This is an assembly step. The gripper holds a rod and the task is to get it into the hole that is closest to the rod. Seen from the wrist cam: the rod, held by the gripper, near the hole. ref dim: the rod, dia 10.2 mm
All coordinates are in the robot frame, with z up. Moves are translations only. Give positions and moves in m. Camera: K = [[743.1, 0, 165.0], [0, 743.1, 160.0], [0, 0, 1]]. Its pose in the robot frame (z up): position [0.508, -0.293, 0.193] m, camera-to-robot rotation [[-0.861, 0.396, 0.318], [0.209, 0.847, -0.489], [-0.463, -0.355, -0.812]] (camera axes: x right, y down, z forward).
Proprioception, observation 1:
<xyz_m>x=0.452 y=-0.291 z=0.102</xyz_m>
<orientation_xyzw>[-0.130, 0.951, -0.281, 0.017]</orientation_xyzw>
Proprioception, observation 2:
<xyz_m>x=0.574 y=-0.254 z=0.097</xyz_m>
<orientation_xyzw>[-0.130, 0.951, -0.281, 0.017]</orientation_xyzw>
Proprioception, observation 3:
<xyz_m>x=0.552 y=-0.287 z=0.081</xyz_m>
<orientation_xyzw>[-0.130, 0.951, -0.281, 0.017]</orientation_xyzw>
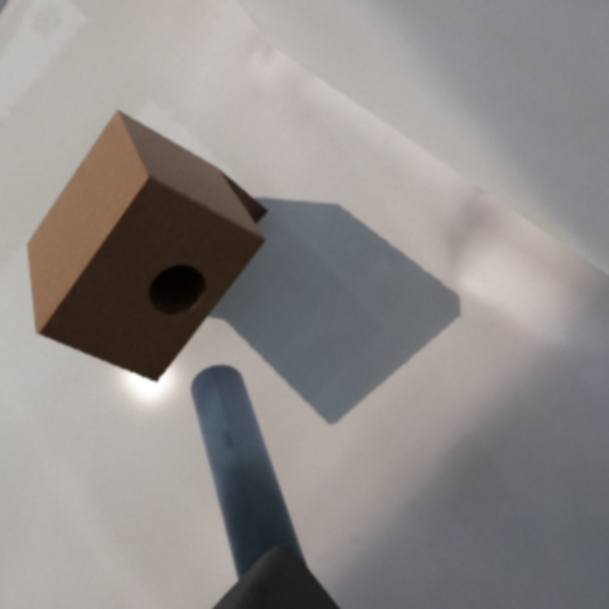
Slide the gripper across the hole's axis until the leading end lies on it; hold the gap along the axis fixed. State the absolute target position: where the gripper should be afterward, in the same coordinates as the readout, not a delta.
x=0.550 y=-0.292 z=0.088
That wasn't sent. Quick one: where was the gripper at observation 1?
x=0.452 y=-0.291 z=0.102
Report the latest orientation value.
[-0.130, 0.951, -0.281, 0.017]
